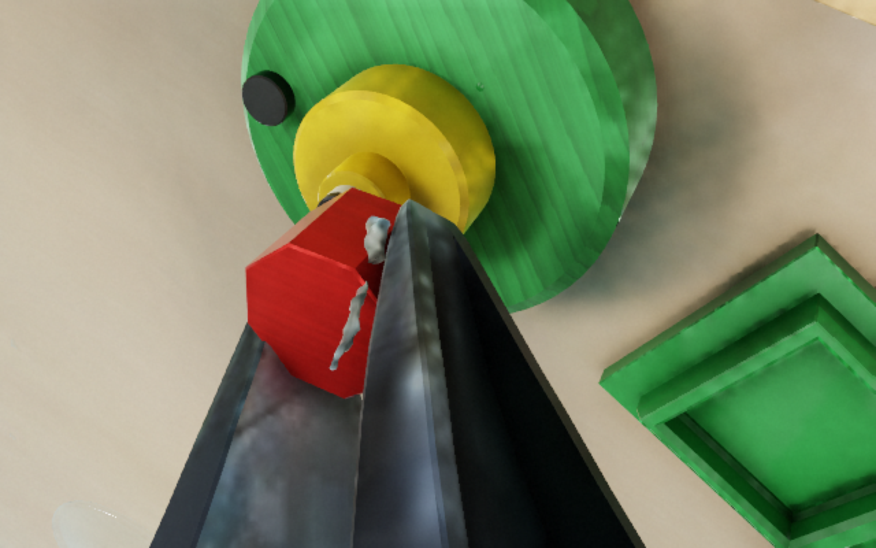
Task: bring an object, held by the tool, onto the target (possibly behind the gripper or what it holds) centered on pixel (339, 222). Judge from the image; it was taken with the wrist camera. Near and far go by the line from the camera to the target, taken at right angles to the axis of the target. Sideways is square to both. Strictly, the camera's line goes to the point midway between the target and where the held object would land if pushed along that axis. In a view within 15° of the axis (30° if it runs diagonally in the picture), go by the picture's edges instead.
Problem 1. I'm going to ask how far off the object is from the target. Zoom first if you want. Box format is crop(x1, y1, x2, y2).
crop(260, 120, 540, 400)
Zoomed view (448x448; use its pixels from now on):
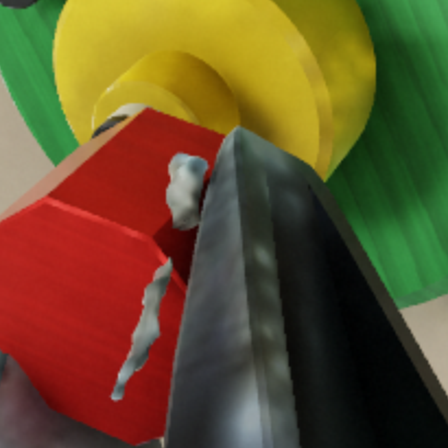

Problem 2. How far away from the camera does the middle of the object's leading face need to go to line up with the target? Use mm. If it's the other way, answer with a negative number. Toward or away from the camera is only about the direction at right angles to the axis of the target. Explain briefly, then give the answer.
Leading end at (188, 226), target at (126, 163)
Gap along the axis ≈ 8.9 mm
Pushed straight on, it lands at (236, 172)
Its miss has a component of 69.5 px towards the camera
Scale that way ≈ 8.54 px/mm
Offset = 69.5 / 8.54 = 8.1 mm
So: 8.1

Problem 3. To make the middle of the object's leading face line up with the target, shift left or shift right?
left
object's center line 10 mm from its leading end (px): (125, 294)
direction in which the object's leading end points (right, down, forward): [0.42, -0.51, 0.75]
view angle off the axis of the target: 44°
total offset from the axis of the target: 11.0 mm
